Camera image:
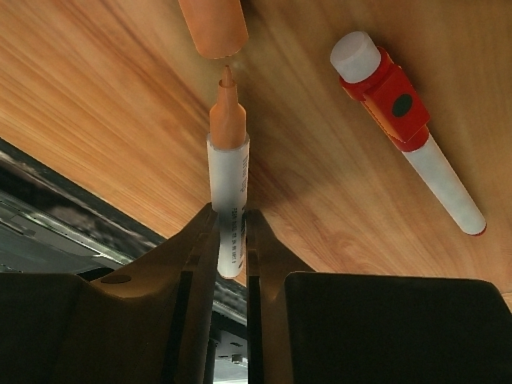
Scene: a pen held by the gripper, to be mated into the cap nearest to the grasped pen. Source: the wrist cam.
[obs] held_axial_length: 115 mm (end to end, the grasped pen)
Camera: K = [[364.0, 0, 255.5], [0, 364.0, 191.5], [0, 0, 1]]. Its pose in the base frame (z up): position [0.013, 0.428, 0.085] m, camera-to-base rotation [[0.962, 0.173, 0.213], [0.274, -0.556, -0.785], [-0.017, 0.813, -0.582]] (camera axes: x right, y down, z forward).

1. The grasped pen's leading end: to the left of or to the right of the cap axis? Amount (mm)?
0.6 mm left

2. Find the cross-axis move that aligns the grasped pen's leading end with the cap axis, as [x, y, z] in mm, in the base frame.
[0.1, 0.1, -2.1]

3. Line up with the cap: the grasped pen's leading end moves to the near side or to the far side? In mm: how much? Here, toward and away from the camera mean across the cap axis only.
2.0 mm to the far side

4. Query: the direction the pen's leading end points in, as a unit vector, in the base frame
[-0.22, 0.97, -0.03]

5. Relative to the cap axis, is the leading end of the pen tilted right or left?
Right

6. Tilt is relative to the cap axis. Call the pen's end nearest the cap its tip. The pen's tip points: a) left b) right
b
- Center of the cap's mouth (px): (222, 43)
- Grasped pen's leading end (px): (227, 65)
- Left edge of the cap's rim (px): (201, 51)
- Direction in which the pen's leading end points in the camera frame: [0.05, -0.60, -0.79]
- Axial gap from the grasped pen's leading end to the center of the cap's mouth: 4.7 mm
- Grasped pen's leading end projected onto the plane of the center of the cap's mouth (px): (221, 49)
